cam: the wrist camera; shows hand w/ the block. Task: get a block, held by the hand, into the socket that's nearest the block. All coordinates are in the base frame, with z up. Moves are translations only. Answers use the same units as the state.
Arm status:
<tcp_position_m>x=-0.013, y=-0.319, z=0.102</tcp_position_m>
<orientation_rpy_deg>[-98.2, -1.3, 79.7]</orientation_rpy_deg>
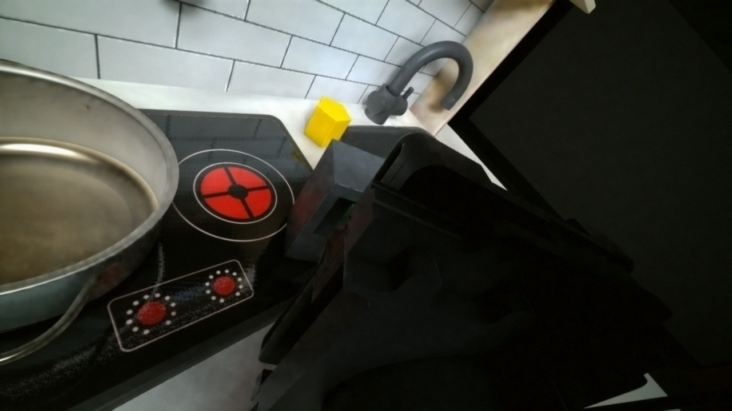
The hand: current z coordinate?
0.102

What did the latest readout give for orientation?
[-98.2, -1.3, 79.7]
